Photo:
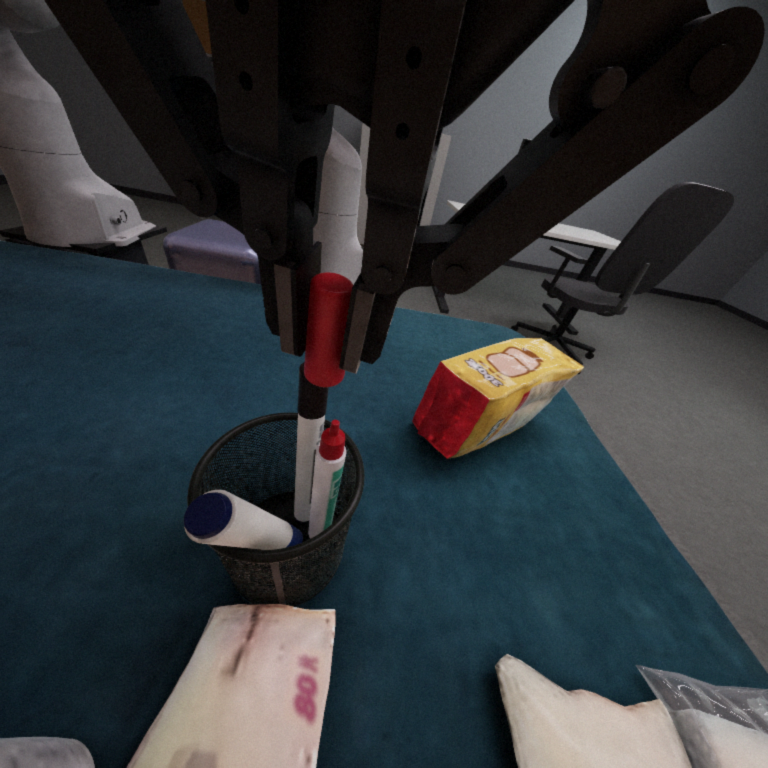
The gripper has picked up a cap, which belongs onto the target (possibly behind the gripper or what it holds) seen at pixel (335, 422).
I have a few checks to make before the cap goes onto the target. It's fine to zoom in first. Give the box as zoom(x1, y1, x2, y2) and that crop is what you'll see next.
zoom(210, 300, 380, 470)
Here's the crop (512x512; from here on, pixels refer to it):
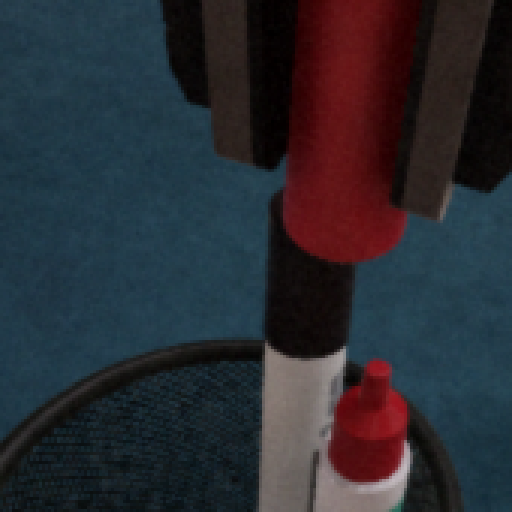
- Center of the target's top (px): [377, 367]
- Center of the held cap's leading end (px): [345, 217]
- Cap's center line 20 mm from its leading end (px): [354, 112]
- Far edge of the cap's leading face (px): [349, 176]
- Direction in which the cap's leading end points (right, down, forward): [-0.21, 0.65, 0.73]
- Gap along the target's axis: 2.76 cm
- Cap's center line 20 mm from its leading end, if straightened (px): [351, 98]
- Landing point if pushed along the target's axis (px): [338, 348]

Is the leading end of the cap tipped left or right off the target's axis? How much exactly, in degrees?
2 deg left

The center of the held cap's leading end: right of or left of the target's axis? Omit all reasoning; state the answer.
Left

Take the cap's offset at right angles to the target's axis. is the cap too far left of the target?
yes

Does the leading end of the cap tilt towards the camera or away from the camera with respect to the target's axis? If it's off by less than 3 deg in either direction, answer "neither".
Away

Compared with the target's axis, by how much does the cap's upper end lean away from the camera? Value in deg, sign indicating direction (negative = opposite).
-9

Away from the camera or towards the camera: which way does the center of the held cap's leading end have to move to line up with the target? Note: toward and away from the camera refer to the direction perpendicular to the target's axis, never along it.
Towards

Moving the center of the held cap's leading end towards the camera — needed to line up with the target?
Yes
